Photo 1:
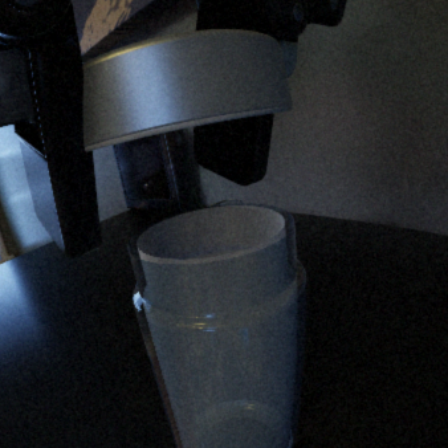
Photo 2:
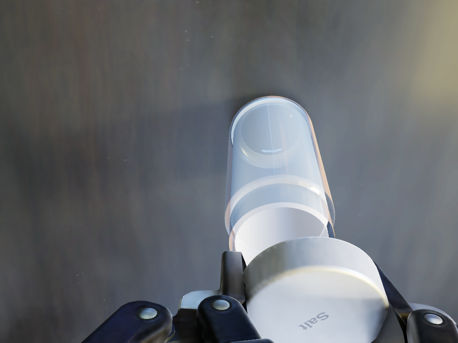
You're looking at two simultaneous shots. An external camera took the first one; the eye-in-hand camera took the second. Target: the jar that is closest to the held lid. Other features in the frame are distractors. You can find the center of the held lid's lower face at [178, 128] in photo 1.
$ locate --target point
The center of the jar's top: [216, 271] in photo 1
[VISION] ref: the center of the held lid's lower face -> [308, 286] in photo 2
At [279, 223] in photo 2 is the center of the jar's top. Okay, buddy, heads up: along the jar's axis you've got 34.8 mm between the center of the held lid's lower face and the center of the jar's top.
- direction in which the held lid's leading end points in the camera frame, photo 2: [0.02, -0.57, 0.82]
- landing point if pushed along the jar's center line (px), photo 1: [209, 286]
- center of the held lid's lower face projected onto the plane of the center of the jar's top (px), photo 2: [297, 216]
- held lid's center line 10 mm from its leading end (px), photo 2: [312, 312]
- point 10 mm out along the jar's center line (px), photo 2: [281, 241]

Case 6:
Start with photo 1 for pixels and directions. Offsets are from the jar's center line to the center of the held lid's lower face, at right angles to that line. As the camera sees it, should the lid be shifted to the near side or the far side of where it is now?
the far side

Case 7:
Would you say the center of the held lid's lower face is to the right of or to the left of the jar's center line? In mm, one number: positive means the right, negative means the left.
-2.4

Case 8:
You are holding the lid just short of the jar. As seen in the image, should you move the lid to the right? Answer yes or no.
Yes
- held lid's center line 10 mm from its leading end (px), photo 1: [167, 79]
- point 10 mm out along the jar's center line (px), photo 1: [210, 232]

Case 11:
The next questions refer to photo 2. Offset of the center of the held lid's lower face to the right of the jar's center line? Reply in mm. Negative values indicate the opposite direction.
7.3
